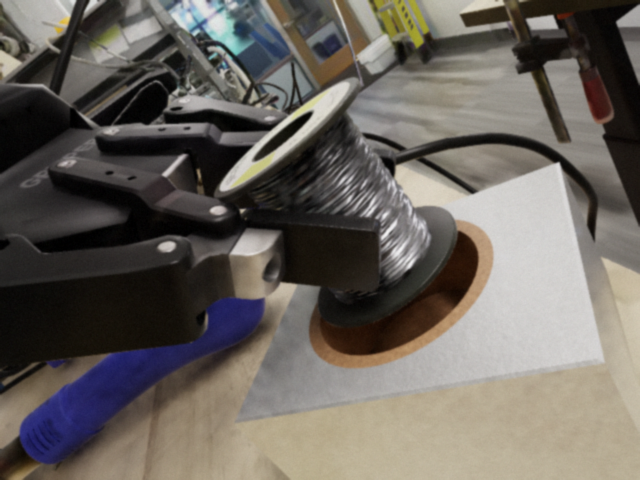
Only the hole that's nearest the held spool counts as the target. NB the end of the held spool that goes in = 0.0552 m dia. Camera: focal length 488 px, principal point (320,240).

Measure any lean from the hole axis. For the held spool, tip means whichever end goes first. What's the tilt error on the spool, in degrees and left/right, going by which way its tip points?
4° right
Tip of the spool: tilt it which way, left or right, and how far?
4° to the left
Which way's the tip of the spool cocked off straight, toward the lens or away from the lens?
Toward
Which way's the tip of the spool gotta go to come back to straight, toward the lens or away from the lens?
Away
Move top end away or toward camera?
toward
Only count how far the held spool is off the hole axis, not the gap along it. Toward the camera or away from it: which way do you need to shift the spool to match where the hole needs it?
Toward
